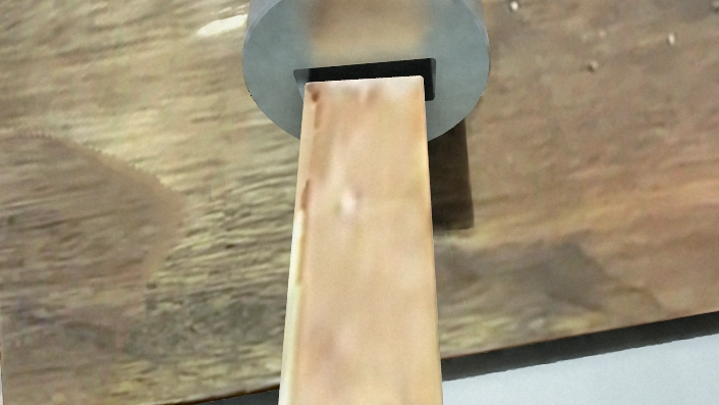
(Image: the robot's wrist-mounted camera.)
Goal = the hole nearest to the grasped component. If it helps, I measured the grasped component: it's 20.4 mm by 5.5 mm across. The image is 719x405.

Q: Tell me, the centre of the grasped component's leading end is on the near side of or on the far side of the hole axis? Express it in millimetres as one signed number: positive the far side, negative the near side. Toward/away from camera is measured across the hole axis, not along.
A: -4.9
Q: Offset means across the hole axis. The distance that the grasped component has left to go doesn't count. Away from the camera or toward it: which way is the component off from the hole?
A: toward
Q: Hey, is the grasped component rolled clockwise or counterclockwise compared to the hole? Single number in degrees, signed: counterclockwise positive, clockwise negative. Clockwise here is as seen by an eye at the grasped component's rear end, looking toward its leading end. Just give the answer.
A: -1
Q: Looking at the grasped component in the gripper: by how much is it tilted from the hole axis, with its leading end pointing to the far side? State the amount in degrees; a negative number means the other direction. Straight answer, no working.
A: -1
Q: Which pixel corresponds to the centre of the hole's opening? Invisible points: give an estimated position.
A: (366, 85)
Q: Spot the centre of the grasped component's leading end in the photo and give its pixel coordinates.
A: (364, 88)
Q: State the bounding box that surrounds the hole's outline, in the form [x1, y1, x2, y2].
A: [291, 57, 436, 110]
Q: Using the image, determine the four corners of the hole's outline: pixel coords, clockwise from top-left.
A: (291, 69), (436, 57), (434, 100), (306, 110)
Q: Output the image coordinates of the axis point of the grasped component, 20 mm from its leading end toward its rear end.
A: (363, 188)
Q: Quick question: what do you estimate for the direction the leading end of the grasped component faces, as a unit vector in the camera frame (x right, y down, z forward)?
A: [0.00, -0.91, 0.42]
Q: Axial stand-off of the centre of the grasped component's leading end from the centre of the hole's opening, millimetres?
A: 5.2 mm
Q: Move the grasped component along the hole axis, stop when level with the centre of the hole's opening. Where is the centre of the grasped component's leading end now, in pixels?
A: (364, 66)
